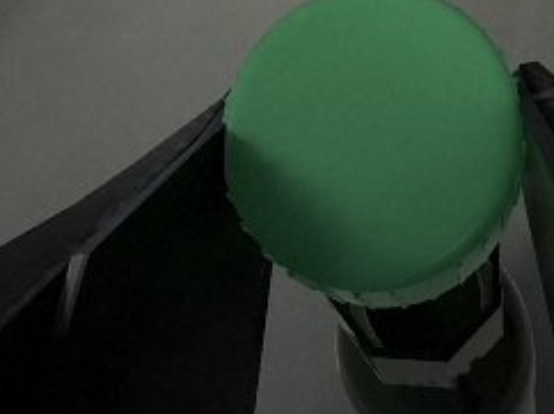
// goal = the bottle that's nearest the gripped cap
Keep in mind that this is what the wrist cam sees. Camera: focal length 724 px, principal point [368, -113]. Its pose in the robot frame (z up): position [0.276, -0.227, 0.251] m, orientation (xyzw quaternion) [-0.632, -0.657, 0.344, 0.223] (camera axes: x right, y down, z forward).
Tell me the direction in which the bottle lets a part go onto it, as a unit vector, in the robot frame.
[0.00, 0.00, -1.00]
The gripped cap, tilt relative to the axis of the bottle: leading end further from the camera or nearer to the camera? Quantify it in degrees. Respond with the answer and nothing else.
13.4° further
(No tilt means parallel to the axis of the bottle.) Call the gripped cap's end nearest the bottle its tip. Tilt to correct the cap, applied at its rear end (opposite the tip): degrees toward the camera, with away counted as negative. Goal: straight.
-13.4°
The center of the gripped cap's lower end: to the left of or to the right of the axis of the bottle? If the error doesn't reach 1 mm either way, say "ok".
ok
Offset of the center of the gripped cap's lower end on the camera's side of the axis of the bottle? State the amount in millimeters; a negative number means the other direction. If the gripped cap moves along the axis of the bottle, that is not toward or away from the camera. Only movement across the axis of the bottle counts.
0
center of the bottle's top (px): [414, 261]
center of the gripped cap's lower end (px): [384, 155]
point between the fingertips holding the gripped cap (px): [377, 70]
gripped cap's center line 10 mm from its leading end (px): [375, 135]
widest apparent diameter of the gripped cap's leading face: 282 px
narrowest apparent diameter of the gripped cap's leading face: 267 px
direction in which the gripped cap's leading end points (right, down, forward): [0.13, 0.56, 0.82]
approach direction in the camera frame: [0.14, 0.73, 0.66]
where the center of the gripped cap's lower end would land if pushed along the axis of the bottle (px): [411, 260]
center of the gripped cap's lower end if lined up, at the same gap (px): [387, 155]
